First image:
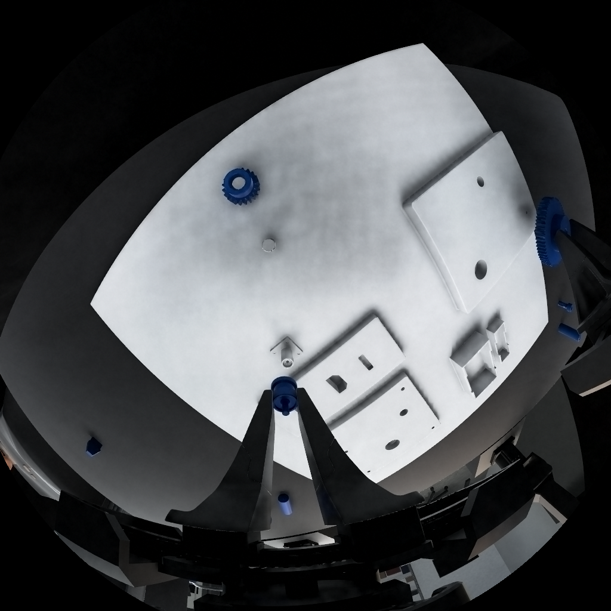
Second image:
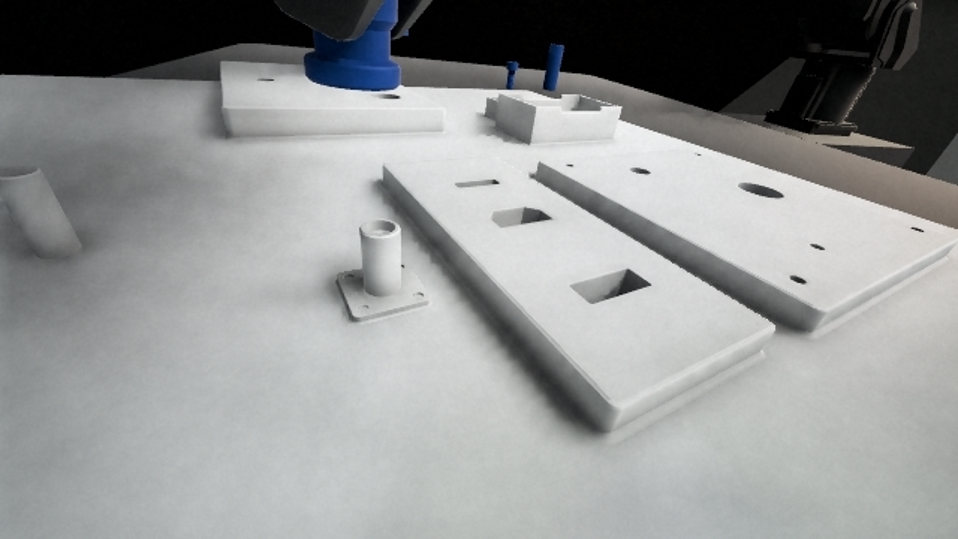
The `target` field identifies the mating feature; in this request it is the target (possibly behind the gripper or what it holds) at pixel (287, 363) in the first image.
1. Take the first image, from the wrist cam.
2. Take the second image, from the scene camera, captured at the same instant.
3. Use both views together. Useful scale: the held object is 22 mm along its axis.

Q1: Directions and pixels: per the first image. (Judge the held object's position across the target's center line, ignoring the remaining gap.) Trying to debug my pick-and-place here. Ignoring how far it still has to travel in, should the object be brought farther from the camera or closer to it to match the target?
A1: Farther
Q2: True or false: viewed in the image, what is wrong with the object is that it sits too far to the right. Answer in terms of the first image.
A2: False
